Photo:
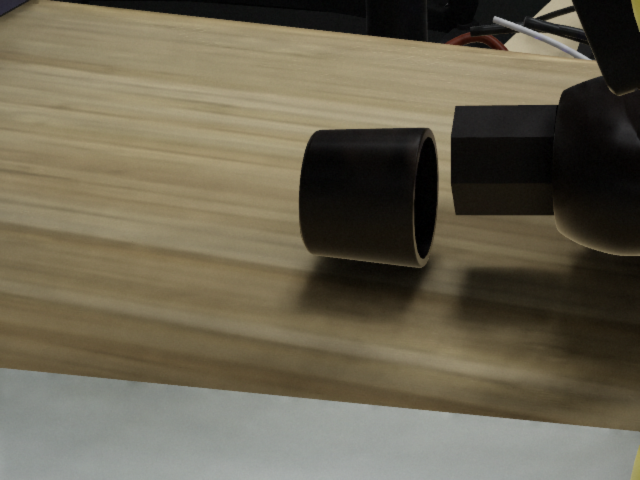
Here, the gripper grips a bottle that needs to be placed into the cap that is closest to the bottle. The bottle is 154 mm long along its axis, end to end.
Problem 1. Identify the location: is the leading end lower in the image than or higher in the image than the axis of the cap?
Higher

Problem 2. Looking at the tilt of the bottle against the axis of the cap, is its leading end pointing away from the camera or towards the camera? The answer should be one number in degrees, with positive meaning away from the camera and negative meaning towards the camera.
-1

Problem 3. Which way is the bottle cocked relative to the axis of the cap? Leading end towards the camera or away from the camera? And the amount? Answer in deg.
1° towards

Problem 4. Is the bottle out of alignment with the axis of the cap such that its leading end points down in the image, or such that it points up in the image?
Down

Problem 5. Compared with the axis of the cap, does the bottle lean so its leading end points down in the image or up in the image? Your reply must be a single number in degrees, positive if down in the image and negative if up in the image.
3
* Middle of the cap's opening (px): (426,198)
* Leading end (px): (458,160)
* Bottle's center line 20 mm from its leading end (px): (548,160)
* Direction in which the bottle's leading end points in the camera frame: [-0.98, 0.00, 0.21]
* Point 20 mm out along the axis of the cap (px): (514,202)
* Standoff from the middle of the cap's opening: 7.0 mm
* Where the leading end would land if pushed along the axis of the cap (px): (428,159)
